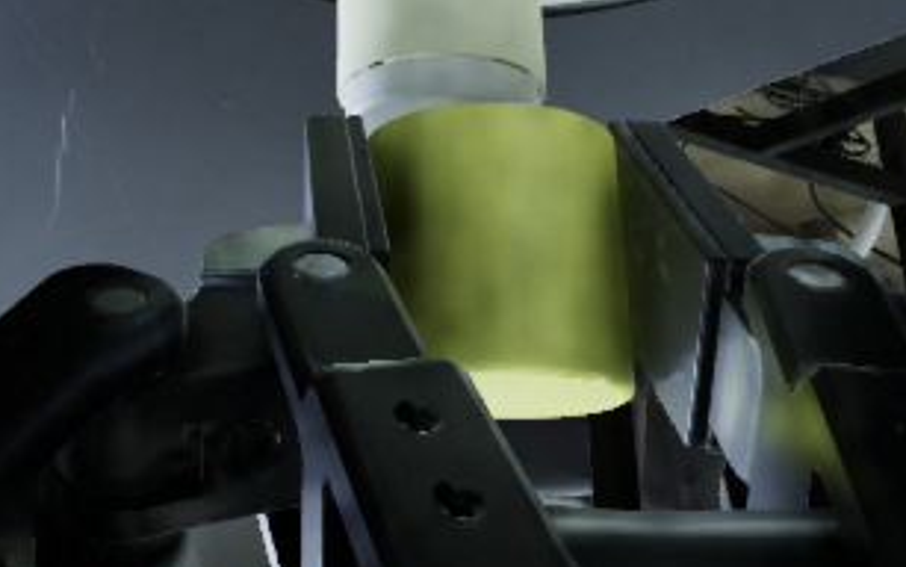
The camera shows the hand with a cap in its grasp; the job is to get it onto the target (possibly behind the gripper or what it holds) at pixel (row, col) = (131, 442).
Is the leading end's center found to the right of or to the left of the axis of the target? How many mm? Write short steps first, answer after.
Leading end at (487, 147), target at (442, 131)
Gap along the axis ≈ 4.2 mm
Pushed straight on, it lands at (486, 115)
Its miss has a component of 44.5 px to the right
Scale that way ≈ 7.99 px/mm
Offset = 44.5 / 7.99 = 5.6 mm
=> 5.6 mm right
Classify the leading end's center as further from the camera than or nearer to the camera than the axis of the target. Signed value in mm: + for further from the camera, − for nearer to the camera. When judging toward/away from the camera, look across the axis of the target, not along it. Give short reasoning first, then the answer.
Leading end at (487, 147), target at (442, 131)
Gap along the axis ≈ 4.2 mm
Pushed straight on, it lands at (486, 115)
Its miss has a component of 15.9 px nearer to the camera
Scale that way ≈ 2.99 px/mm
Offset = 15.9 / 2.99 = 5.3 mm
=> -5.3
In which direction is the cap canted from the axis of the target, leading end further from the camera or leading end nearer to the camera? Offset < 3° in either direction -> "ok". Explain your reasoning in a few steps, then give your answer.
Leading end at (487, 147)
20 mm back along its center line: (495, 310)
If it were straight, that would be at (494, 309)
The difference has a component of 0.9 px further from the camera
At about 2.25 px/mm, that's 0.9 / 2.25 = 0.4 mm
Its rear end leans asin(0.4 / 20) = 1° that way, so its leading end points nearer to the camera
=> ok
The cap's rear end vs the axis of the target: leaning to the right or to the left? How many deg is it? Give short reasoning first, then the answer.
Leading end at (487, 147)
20 mm back along its center line: (495, 310)
If it were straight, that would be at (494, 309)
The difference has a component of 0.9 px to the right
At about 8.76 px/mm, that's 0.9 / 8.76 = 0.1 mm
Its rear end leans asin(0.1 / 20) = 0° that way
=> 0°
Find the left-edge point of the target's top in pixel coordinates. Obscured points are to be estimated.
(345, 132)
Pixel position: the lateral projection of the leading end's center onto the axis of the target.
(442, 162)
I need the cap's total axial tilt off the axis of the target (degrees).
1
